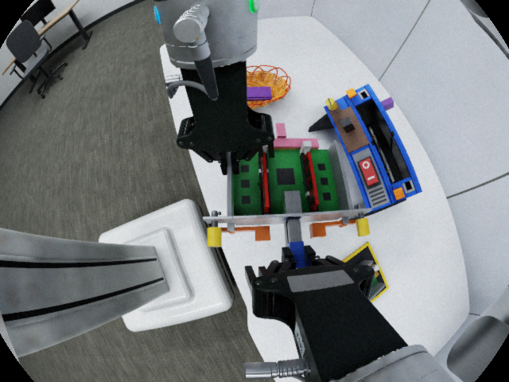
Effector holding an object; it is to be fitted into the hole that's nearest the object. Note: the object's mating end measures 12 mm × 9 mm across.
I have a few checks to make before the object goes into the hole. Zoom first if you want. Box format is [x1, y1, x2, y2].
[240, 200, 340, 300]
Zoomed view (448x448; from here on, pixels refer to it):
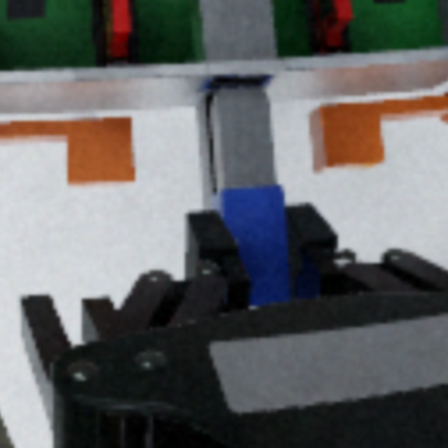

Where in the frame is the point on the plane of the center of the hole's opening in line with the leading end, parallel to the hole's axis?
[237, 79]

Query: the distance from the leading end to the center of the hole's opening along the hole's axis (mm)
2.7 mm

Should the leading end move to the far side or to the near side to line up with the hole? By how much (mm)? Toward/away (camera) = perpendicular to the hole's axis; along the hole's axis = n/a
Hard to tell from this view: somewhere between 5.0 mm to the near side and 12.0 mm to the far side. I'd look again from closer, or from another side.

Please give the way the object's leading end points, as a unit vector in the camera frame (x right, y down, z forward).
[-0.04, -0.93, 0.37]

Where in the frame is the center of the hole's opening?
[238, 82]

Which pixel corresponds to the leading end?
[238, 90]

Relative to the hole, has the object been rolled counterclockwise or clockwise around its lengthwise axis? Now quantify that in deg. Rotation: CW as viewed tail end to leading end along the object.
Can't tell exactly from this view: somewhere between 19 degrees clockwise and 13 degrees counterclockwise. A closer look or another angle would help.

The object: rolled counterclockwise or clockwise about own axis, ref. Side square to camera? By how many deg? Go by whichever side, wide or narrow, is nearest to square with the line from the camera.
Can't tell exactly from this view: somewhere between 33 degrees clockwise and 1 degree clockwise. I'd look again from closer, or from another side.

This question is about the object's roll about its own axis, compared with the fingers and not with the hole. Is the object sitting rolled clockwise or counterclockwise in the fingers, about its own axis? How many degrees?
Unclear from this view: probably between 18 degrees clockwise and 14 degrees counterclockwise. A closer look or another angle would help.

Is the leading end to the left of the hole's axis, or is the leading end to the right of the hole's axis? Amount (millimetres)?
Left, 0.1 mm

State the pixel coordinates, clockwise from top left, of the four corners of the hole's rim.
[214, 79], [270, 76], [260, 85], [206, 88]

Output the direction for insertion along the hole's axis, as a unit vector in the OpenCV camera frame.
[-0.04, -0.94, 0.35]

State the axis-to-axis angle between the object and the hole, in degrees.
1 degree
